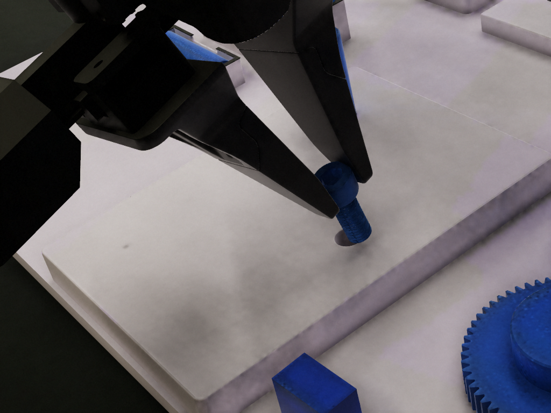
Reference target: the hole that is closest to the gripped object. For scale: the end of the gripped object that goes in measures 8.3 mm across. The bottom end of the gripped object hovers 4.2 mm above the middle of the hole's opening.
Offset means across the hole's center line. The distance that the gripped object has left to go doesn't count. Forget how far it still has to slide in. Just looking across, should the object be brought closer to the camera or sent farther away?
farther away
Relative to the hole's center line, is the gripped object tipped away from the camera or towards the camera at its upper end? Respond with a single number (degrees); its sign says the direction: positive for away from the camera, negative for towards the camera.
-8
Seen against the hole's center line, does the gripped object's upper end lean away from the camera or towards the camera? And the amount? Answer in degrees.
Towards, 8 degrees
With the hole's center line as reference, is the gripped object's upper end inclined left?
Yes
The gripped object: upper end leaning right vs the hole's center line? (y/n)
No
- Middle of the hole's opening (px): (348, 236)
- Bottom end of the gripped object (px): (360, 233)
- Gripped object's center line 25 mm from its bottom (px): (334, 182)
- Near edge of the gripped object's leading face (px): (362, 243)
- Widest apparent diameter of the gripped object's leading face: 26 px
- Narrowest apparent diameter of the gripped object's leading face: 18 px
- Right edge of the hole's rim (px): (361, 234)
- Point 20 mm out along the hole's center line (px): (338, 188)
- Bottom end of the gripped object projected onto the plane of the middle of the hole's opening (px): (362, 243)
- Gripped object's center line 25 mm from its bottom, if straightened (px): (348, 171)
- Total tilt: 14 degrees
